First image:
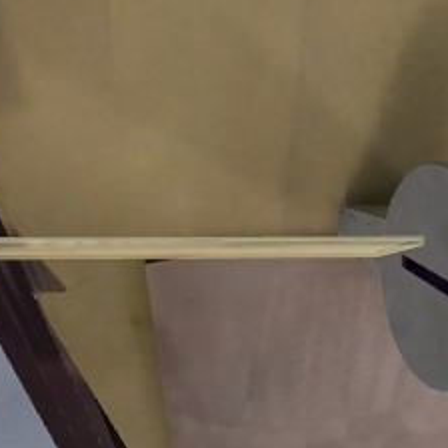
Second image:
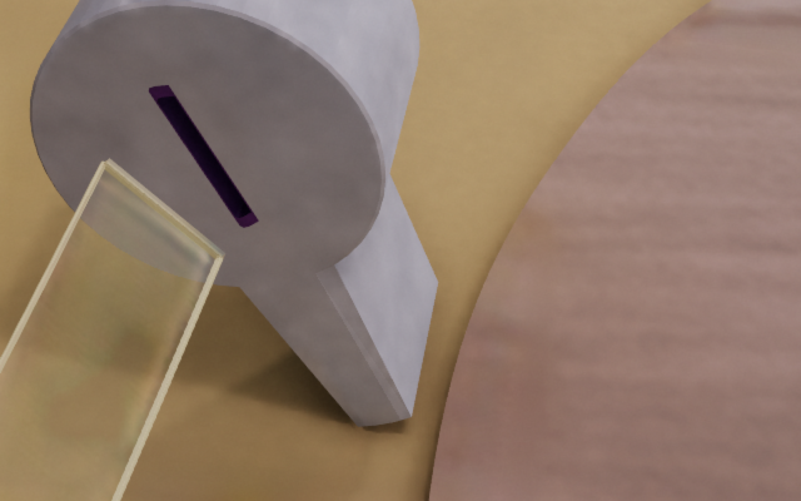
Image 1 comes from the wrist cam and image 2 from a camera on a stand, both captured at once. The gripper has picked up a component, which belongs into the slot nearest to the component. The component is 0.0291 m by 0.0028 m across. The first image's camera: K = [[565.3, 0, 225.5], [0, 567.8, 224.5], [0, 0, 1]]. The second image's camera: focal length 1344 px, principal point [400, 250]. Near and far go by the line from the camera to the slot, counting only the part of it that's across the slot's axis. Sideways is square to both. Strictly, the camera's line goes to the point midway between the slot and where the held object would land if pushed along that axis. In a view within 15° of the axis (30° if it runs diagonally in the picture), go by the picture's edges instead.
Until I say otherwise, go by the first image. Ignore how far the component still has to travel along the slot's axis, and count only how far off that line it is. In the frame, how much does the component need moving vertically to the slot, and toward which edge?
9 mm, toward the bottom edge
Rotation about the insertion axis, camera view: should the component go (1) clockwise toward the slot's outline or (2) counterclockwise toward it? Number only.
1
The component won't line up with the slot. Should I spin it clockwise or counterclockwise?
Spin it 22.4° clockwise.
